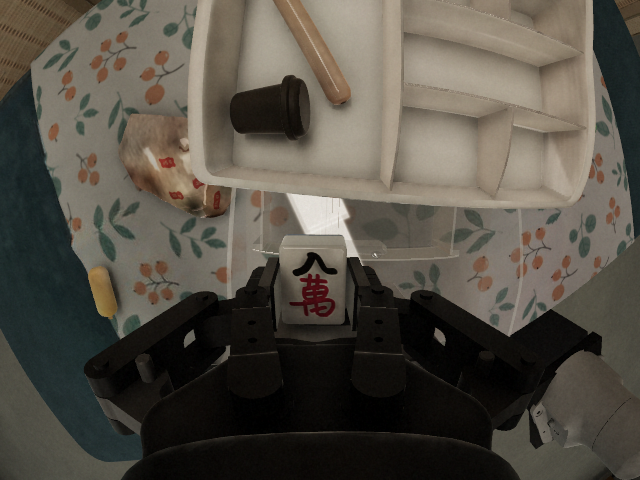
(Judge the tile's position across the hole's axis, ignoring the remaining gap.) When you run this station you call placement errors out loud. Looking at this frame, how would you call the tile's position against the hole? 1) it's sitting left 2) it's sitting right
1

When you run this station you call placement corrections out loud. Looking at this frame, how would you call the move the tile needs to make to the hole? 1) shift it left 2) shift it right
2

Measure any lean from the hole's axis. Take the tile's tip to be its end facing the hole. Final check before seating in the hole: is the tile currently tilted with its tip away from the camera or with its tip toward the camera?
It is tilted with its tip 5.5° away from the camera.

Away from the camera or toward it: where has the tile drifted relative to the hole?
Toward it
